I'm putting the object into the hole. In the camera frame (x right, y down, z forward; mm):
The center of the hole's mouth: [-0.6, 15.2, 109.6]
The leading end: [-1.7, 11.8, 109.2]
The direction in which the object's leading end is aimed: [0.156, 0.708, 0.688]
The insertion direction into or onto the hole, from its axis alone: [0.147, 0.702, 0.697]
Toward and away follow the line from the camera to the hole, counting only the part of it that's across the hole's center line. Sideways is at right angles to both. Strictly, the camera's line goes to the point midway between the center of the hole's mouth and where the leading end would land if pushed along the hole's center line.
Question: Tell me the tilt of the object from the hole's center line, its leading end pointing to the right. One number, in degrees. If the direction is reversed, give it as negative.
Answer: 0
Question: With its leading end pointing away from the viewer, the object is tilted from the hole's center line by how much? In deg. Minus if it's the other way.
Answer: -1
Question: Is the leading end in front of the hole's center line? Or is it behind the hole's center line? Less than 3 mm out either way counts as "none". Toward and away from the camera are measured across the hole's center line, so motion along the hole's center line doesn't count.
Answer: none
